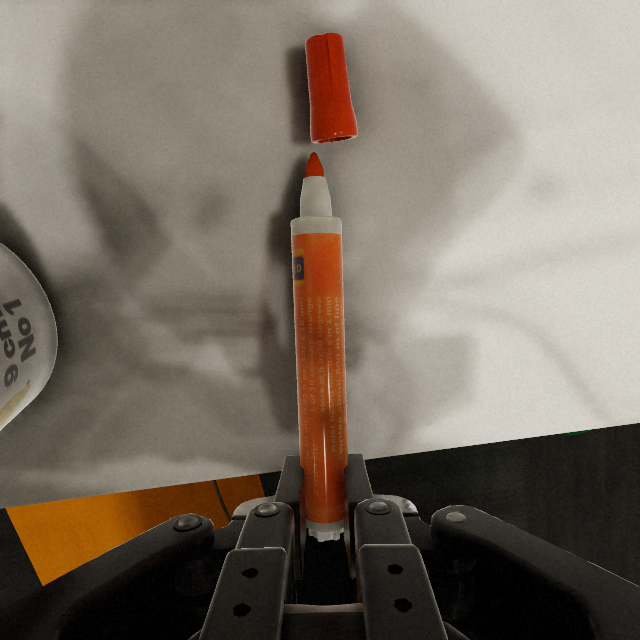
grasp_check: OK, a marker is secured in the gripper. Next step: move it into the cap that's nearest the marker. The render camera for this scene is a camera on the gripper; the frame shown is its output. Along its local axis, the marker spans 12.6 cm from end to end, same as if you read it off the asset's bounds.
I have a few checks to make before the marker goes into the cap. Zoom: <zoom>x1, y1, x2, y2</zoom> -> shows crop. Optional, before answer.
<zoom>240, 120, 360, 240</zoom>
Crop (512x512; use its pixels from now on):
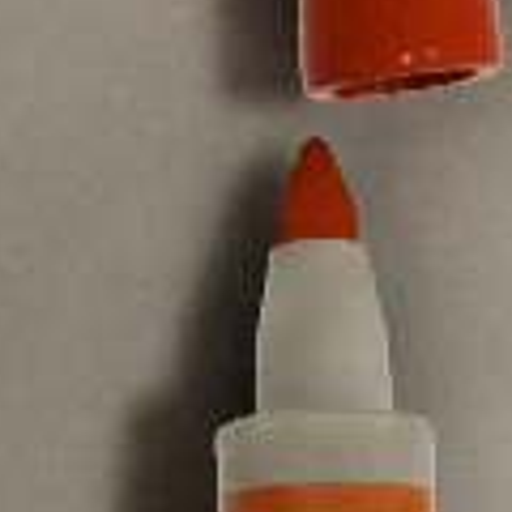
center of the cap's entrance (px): (404, 83)
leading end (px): (314, 135)
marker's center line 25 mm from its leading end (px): (325, 471)
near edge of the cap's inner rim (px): (405, 74)
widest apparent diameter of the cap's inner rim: 153 px
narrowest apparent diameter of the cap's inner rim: 17 px
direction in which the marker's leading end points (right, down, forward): [-0.03, -1.00, -0.05]
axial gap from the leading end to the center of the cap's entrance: 2.5 mm
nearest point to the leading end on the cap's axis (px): (408, 120)
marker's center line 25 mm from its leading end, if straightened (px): (355, 471)
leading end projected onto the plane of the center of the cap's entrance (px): (310, 99)
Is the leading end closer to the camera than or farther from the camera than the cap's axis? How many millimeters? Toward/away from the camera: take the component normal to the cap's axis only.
Hard to tell from this view: somewhere between 2.0 mm closer and 10.0 mm farther. I'd look again from closer, or from another side.
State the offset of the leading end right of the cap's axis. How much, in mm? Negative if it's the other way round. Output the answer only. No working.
-7.0
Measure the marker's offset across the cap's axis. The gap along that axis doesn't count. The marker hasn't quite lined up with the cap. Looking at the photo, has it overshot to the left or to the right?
It has overshot to the left.
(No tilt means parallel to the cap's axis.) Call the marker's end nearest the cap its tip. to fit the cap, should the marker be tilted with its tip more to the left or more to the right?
left
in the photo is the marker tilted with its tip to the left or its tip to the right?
right
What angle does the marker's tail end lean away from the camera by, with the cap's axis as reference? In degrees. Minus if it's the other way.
-13
